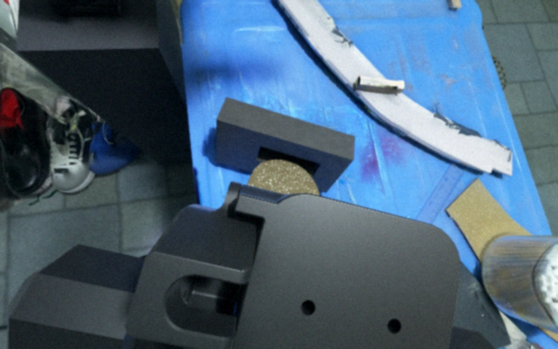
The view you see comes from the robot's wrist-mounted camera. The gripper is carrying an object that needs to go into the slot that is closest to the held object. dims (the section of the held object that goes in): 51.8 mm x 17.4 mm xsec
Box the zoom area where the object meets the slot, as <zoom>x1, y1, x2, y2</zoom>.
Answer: <zoom>220, 130, 340, 250</zoom>
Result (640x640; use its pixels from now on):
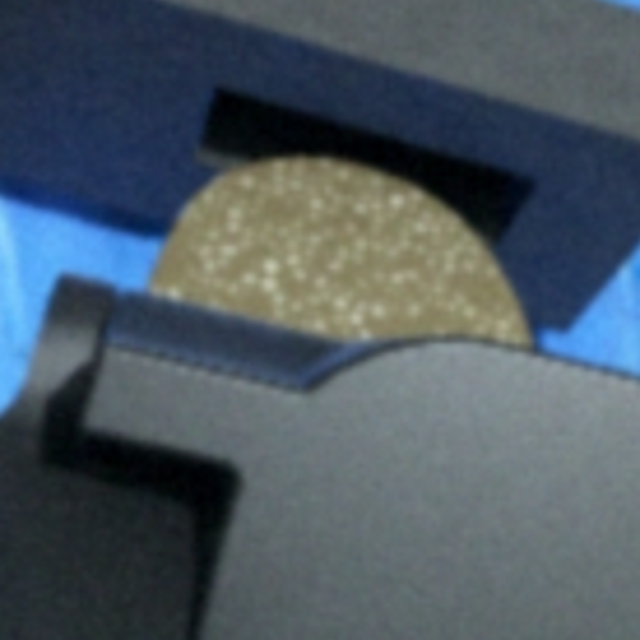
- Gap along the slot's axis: 3.9 mm
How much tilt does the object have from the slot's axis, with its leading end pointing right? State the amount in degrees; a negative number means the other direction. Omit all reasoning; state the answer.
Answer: 0
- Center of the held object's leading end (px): (355, 194)
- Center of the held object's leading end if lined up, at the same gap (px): (356, 189)
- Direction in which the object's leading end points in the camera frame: [0.17, -0.78, 0.60]
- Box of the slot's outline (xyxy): [191, 85, 539, 248]
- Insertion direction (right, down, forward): [0.18, -0.82, 0.54]
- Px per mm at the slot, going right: 5.7
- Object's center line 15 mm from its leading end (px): (341, 262)
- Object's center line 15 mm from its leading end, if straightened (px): (340, 265)
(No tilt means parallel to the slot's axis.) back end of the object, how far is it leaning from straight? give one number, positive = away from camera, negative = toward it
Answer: -4°
